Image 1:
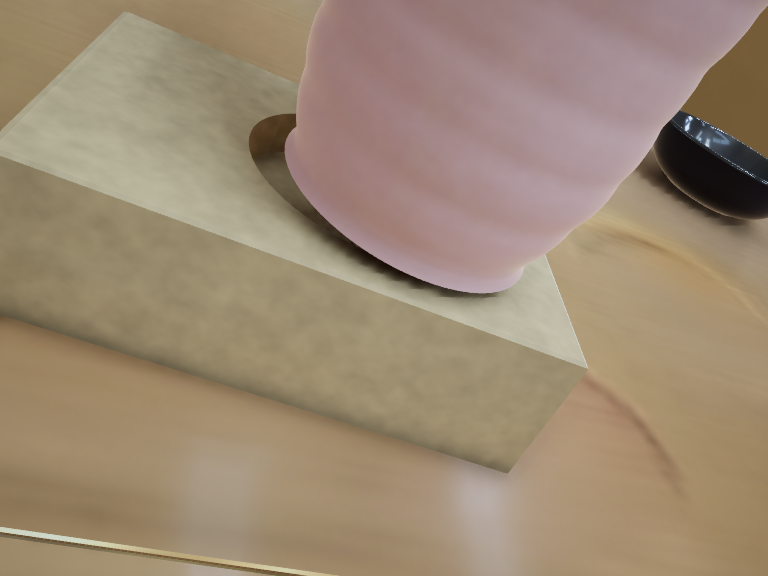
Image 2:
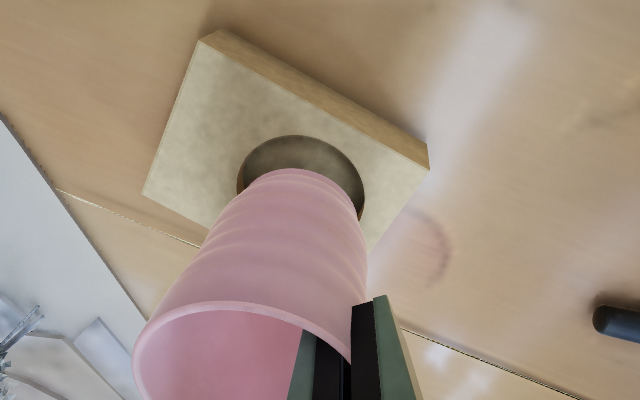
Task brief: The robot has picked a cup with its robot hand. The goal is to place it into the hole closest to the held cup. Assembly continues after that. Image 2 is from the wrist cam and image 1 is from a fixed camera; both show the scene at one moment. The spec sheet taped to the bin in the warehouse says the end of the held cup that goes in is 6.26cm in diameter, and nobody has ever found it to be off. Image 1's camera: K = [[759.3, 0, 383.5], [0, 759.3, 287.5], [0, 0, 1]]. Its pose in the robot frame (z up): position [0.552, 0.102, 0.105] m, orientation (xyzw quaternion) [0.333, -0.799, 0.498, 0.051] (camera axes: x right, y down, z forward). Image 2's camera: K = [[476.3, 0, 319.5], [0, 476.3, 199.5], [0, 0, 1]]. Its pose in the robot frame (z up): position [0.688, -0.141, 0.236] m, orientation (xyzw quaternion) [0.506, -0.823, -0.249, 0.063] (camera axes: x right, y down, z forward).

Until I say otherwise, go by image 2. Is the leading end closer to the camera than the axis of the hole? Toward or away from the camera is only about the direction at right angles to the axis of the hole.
No
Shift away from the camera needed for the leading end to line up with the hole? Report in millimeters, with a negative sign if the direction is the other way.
-11
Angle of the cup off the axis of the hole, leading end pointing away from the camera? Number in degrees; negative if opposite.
-3
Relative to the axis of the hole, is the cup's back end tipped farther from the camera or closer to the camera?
Farther
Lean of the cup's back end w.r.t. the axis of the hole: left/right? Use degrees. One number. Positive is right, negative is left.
2
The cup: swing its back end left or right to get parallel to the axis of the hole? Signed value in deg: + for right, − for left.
-2
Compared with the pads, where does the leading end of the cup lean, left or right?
Right
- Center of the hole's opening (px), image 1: (379, 186)
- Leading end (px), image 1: (405, 205)
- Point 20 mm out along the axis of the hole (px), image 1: (416, 111)
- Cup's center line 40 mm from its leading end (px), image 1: (502, 46)
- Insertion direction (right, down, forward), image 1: [-0.41, 0.76, 0.50]
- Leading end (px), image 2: (297, 219)
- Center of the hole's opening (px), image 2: (299, 196)
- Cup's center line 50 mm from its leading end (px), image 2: (277, 288)
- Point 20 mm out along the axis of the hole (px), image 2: (291, 216)
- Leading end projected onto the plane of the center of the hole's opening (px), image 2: (299, 216)
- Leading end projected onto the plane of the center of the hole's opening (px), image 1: (400, 215)
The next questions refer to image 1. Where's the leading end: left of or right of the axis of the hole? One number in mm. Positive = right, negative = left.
7
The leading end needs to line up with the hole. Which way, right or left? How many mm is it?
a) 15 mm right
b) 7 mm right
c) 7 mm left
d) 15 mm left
c
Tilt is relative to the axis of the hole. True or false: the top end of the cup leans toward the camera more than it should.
True
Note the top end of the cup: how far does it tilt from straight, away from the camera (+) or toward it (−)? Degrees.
-2°
